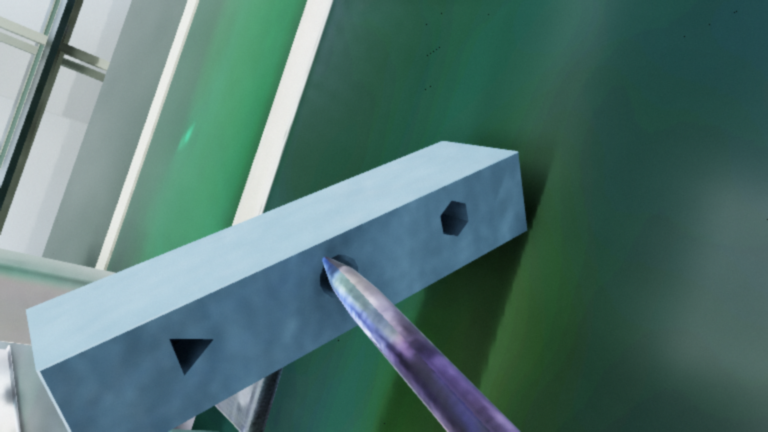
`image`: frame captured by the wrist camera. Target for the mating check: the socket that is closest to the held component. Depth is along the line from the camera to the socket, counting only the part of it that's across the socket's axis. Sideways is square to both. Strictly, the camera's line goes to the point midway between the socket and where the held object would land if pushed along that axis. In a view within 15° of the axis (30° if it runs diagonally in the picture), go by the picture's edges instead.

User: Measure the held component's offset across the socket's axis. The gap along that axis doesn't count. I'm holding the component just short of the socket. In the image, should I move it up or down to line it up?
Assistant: down

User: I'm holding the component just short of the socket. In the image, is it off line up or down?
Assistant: up

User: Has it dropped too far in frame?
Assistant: No

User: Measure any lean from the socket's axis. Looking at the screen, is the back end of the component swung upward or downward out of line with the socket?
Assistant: downward

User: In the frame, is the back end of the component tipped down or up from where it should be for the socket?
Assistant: down

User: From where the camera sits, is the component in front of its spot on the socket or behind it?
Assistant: in front

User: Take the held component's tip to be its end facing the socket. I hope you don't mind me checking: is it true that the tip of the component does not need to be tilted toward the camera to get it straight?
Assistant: No

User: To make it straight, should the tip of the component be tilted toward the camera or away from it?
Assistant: The tip should be tilted 2° toward the camera.

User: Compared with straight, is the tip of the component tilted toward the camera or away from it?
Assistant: The tip is tilted 2° away from the camera.
